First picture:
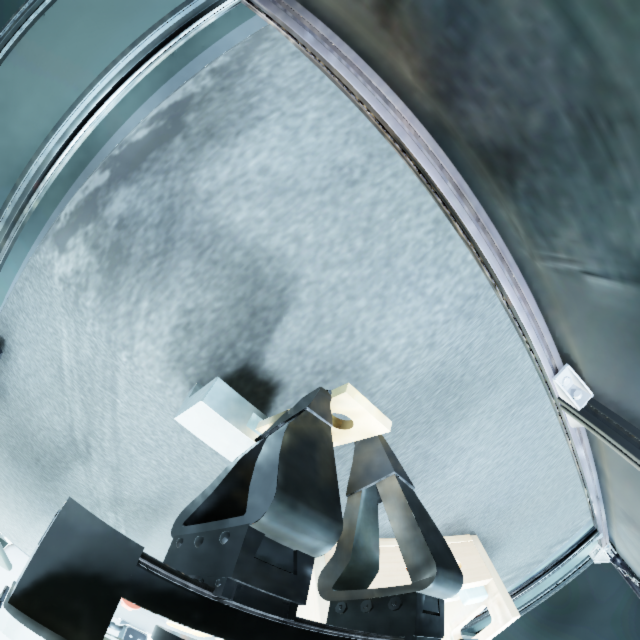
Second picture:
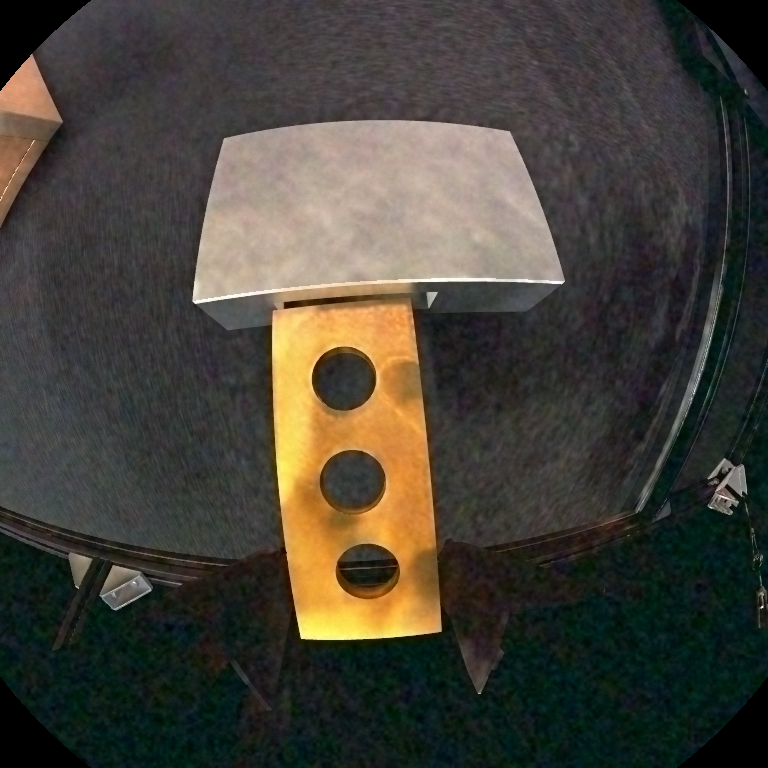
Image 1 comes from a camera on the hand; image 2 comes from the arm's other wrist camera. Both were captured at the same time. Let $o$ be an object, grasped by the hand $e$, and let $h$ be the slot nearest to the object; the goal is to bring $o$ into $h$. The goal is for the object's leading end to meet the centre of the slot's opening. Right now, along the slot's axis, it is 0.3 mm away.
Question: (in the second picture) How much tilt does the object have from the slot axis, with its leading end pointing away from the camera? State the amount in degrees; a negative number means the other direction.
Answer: -0.2
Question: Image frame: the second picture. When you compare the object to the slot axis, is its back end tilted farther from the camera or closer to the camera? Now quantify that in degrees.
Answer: 0.2° farther
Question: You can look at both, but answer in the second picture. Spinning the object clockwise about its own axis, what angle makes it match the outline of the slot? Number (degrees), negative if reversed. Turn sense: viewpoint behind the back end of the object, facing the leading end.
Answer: 1.0
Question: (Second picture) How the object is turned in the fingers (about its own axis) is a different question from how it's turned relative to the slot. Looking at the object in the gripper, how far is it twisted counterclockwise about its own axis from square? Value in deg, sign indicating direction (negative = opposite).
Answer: 1.2
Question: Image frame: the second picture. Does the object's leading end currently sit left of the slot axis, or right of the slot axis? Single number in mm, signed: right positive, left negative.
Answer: -3
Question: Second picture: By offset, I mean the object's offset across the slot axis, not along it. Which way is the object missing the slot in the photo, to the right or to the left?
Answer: It's missing it to the left.
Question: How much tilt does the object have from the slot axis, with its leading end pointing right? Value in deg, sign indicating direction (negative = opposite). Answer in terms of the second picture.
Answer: 0.3
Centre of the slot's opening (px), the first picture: (272, 435)
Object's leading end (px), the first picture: (276, 439)
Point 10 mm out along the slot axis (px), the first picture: (282, 432)
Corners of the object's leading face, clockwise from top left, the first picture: (259, 421), (296, 448), (292, 456), (255, 429)
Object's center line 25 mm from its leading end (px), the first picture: (303, 431)
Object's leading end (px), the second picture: (341, 306)
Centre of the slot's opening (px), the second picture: (356, 304)
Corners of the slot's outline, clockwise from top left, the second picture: (273, 303), (438, 291), (429, 308), (283, 318)
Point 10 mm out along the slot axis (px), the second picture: (359, 350)
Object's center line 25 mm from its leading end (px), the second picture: (349, 427)
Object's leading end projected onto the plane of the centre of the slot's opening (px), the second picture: (341, 305)
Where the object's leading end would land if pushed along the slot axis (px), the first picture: (275, 439)
